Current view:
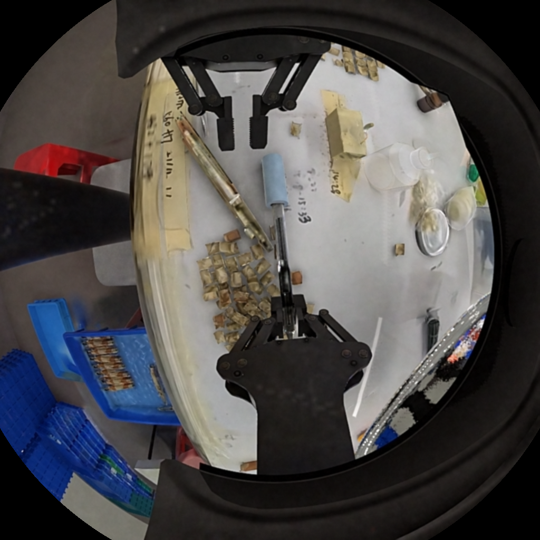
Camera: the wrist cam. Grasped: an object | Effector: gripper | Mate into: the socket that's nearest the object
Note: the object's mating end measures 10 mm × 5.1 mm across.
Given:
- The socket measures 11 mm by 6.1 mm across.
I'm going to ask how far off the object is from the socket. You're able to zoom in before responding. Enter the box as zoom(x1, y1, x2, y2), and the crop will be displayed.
zoom(220, 170, 320, 270)
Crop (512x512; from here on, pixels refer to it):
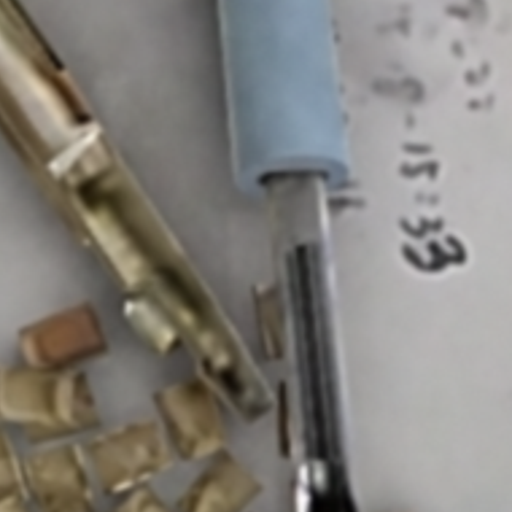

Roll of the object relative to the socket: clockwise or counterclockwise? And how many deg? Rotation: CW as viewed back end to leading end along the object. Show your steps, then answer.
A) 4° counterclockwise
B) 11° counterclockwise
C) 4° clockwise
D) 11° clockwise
Across its leading end, its midline runs from [265, 181] to [322, 175]
Matched to the socket, that would run from [265, 179] to [322, 177]
So it's rolled about 11° counterclockwise
Final answer: B

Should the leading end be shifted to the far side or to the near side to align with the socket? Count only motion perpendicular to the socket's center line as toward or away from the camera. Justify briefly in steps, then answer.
Leading end at [294, 178], socket at [292, 178]
Gap along the axis ≈ 1.0 mm
Pushed straight in, it lands at [293, 173]
Its miss has a component of 4.8 px to the near side
Scale that way ≈ 2.17 px/mm
Offset = 4.8 / 2.17 = 2.2 mm
Final answer: far side

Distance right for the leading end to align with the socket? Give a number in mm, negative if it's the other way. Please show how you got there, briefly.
Leading end at [294, 178], socket at [292, 178]
Gap along the axis ≈ 1.0 mm
Pushed straight in, it lands at [293, 173]
Its miss has a component of 1.0 px right
Scale that way ≈ 5.74 px/mm
Offset = 1.0 / 5.74 = 0.2 mm
Final answer: -0.2

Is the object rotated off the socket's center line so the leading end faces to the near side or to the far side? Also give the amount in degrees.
1° to the near side
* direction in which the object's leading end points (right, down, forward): [-0.09, -0.99, 0.08]
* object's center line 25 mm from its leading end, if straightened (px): [308, 315]
